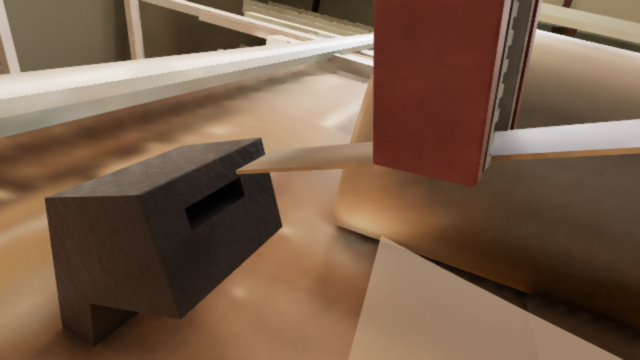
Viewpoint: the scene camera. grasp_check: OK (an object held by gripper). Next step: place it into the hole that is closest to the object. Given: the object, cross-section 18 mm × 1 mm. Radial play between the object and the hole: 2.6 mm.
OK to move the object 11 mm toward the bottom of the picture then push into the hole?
Yes. It's already straight, so go ahead.
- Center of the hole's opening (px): (217, 201)
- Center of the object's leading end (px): (256, 161)
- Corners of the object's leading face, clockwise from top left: (235, 170), (274, 149), (274, 153), (236, 174)
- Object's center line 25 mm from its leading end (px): (343, 155)
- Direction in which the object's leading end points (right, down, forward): [-0.89, 0.03, 0.46]
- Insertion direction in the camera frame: [-0.89, 0.04, 0.45]
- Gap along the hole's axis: 13 mm
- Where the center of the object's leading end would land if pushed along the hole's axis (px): (219, 163)
